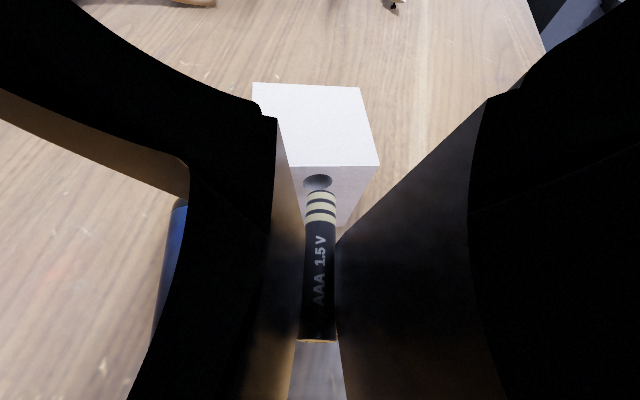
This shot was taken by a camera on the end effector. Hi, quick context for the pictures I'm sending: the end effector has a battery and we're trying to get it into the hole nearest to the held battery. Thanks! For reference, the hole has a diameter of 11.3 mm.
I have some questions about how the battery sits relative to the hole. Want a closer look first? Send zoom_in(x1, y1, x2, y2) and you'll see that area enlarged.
zoom_in(230, 130, 430, 330)
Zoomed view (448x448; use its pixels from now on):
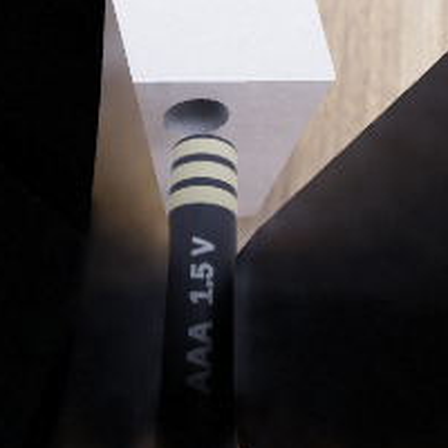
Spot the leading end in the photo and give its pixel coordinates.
(204, 146)
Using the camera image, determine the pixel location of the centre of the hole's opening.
(196, 117)
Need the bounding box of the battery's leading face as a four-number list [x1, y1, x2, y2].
[171, 127, 237, 164]
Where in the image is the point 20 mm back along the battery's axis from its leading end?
(200, 266)
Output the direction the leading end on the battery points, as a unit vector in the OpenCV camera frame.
[0.03, -0.83, 0.56]
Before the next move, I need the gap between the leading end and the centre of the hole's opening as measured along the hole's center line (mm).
7
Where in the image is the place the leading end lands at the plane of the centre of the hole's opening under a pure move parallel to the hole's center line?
(199, 107)
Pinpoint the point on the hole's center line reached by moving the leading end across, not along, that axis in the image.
(200, 156)
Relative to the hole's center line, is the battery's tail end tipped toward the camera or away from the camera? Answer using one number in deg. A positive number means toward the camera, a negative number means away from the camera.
7.0
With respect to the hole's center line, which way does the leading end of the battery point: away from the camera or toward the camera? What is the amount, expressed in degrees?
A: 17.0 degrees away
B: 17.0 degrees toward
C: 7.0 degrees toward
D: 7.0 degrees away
D
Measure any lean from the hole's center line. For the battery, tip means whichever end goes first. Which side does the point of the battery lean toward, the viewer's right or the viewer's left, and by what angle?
The viewer's right, 7.5°
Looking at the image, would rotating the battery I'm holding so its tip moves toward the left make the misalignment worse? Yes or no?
No
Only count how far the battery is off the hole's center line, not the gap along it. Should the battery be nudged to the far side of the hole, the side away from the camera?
Yes
